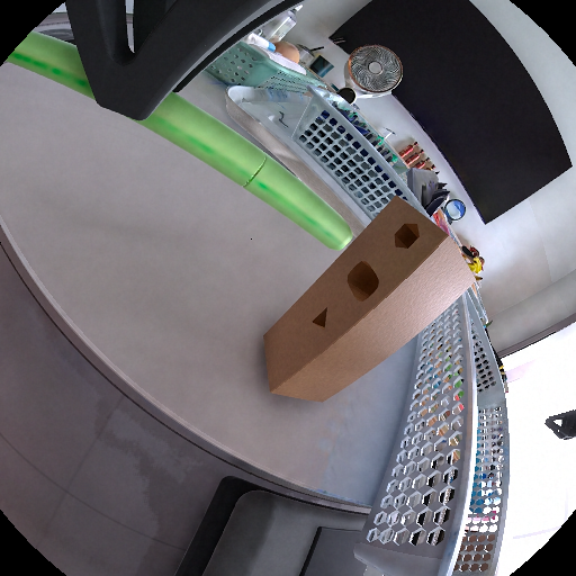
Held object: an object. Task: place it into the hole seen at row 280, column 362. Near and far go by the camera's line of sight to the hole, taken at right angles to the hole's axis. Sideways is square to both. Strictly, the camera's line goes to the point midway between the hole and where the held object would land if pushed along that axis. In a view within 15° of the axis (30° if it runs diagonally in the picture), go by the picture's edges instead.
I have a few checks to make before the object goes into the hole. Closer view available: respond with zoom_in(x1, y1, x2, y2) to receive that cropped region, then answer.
zoom_in(170, 90, 500, 420)
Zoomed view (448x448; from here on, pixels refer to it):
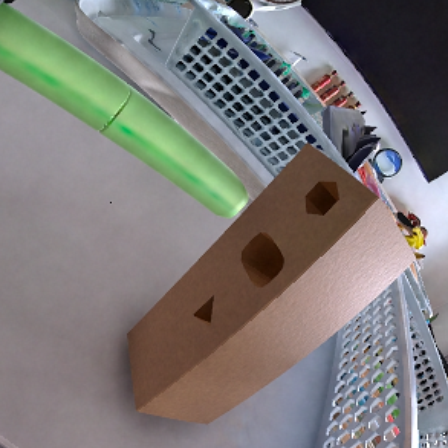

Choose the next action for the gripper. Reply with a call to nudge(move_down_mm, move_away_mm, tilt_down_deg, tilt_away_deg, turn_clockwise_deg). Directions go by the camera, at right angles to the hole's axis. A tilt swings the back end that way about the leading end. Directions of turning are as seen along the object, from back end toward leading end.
nudge(8.7, 0.9, 3, 3, 0)

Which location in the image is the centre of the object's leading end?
(232, 198)

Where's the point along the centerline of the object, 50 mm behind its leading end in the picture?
(62, 71)

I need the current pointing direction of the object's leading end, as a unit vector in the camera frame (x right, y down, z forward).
[0.74, 0.41, 0.54]

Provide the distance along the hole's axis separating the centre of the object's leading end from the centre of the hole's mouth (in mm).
20.5 mm

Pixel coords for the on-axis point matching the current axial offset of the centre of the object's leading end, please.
(211, 225)

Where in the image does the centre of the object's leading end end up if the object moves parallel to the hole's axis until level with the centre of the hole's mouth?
(280, 235)

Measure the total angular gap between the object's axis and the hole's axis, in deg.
4°
